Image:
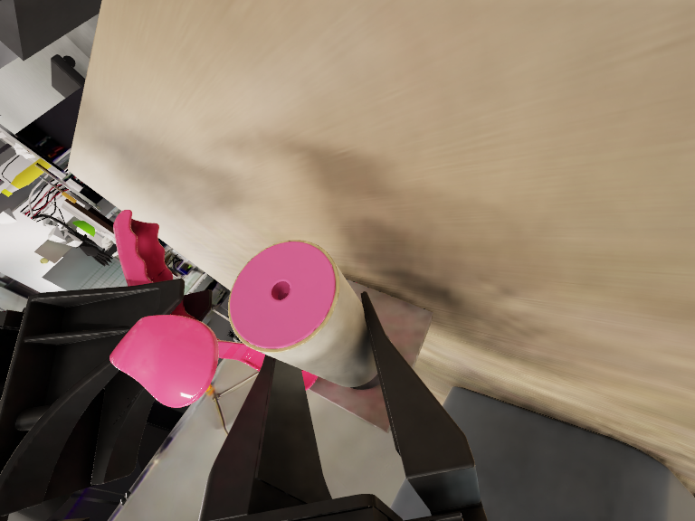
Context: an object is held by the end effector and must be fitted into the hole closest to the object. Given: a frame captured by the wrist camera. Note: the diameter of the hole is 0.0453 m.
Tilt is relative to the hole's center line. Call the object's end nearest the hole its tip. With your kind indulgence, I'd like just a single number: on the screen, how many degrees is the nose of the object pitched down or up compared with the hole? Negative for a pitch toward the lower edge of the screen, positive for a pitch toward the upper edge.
+2°
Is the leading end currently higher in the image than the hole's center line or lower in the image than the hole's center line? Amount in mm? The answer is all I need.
2.9 mm lower
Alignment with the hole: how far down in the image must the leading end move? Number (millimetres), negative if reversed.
-2.9
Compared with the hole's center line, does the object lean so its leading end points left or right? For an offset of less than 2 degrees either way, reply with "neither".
right
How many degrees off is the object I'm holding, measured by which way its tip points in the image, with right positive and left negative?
6°
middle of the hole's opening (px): (361, 354)
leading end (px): (351, 350)
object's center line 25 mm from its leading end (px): (340, 341)
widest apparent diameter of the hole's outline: 67 px
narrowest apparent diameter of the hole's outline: 65 px
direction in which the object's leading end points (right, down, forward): [0.27, 0.46, 0.85]
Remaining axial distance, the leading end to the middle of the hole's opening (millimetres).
Can't tell exactly from nearly end-on: probably 14 to 38 mm. A side view would settle it.
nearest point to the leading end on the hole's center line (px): (356, 345)
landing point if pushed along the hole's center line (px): (357, 359)
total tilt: 6 degrees
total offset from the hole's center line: 4.3 mm
